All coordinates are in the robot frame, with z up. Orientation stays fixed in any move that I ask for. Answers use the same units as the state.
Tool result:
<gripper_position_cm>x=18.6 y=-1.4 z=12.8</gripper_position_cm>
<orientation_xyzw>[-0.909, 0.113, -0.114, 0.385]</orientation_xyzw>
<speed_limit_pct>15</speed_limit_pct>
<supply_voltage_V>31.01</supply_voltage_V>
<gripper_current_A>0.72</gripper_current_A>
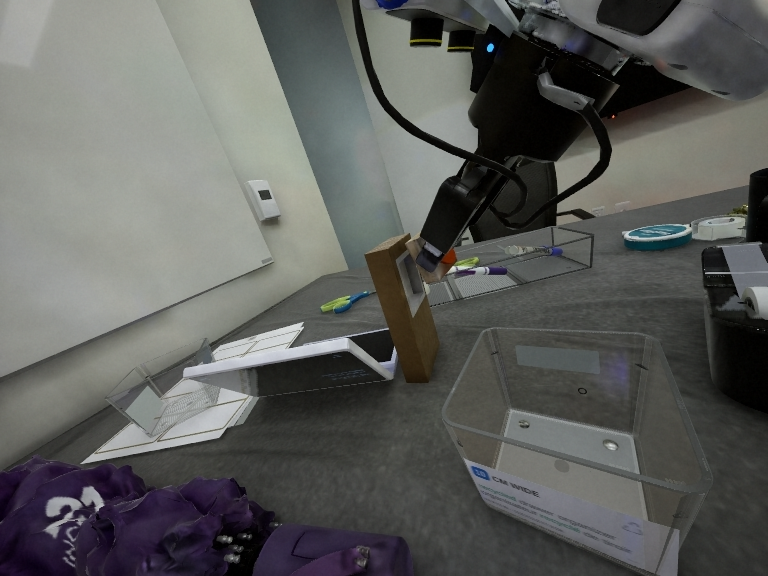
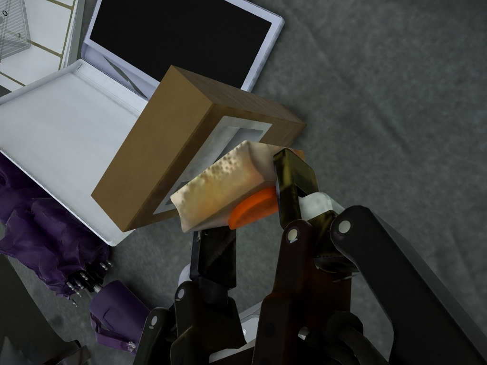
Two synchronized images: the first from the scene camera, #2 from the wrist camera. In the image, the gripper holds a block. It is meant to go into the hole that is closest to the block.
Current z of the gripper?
12.8

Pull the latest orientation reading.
[-0.909, 0.113, -0.114, 0.385]
